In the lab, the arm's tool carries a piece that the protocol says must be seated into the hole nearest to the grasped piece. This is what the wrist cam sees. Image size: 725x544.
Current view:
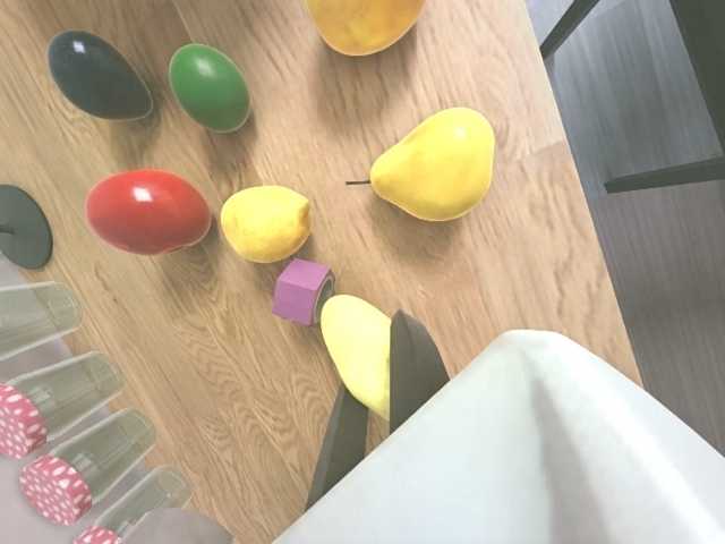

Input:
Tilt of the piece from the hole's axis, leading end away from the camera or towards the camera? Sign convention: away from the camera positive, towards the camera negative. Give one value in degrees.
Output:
13
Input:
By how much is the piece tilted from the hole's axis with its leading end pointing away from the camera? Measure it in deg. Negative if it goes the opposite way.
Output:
13
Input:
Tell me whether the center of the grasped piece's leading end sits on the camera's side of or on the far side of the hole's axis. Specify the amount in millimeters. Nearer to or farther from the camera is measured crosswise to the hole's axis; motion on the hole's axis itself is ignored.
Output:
Can't tell exactly from this view: somewhere between 13.0 mm to the camera's side and 3.0 mm to the far side. A closer look or another angle would help.
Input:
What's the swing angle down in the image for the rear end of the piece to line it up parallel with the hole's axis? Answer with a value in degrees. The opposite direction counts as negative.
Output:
-30
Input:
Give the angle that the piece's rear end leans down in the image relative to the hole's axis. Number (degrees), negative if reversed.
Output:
30
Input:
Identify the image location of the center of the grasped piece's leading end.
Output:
(329, 300)
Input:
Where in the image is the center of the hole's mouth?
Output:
(324, 299)
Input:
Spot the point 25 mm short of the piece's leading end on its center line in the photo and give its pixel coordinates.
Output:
(347, 322)
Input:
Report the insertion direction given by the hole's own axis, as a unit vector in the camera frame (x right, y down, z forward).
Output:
[-0.96, -0.25, 0.14]
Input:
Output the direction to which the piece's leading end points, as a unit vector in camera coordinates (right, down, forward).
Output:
[-0.65, -0.65, 0.39]
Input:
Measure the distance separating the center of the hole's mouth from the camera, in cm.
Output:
21.2 cm
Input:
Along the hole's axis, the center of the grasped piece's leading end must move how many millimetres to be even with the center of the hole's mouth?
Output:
6.0 mm
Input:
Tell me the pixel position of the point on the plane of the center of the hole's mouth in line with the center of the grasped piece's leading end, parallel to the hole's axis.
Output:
(322, 298)
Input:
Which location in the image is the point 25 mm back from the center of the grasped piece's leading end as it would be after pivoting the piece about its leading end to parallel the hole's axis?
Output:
(356, 308)
